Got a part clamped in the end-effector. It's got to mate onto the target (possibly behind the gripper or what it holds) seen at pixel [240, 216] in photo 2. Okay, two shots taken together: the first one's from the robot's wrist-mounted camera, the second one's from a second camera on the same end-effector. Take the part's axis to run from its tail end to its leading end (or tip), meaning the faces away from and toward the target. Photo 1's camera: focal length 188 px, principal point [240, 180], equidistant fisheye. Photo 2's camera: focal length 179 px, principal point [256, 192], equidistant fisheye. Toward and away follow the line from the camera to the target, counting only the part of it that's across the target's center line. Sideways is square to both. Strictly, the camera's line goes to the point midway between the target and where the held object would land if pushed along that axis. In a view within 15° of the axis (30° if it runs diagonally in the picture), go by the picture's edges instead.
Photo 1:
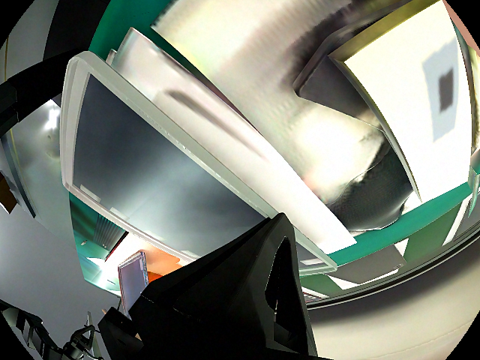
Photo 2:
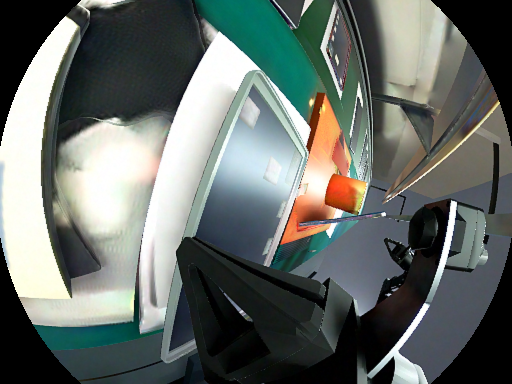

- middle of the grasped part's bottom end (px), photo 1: [194, 232]
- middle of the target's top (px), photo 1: [210, 224]
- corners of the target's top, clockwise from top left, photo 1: [127, 24], [359, 241], [241, 277], [78, 190]
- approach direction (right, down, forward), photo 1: [0.09, -0.69, 0.72]
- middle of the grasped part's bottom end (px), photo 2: [245, 242]
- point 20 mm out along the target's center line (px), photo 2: [254, 223]
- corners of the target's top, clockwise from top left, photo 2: [216, 29], [311, 129], [254, 291], [140, 335]
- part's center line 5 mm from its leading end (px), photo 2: [249, 244]
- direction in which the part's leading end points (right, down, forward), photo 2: [-0.83, -0.29, 0.47]
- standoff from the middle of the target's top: 22.4 mm
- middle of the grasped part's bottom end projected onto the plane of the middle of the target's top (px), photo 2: [229, 232]
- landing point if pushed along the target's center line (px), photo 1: [200, 211]
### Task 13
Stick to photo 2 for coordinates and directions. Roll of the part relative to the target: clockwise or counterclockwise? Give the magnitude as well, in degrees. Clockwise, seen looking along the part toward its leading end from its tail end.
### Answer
clockwise, 5 degrees
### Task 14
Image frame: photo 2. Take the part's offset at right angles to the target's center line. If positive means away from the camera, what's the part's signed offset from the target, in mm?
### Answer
-2.2 mm
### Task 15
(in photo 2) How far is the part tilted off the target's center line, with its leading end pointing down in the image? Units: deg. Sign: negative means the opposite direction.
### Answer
4
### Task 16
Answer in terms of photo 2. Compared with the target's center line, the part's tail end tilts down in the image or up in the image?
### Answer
up
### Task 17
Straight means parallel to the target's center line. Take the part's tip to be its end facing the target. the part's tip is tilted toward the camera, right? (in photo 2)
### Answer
yes
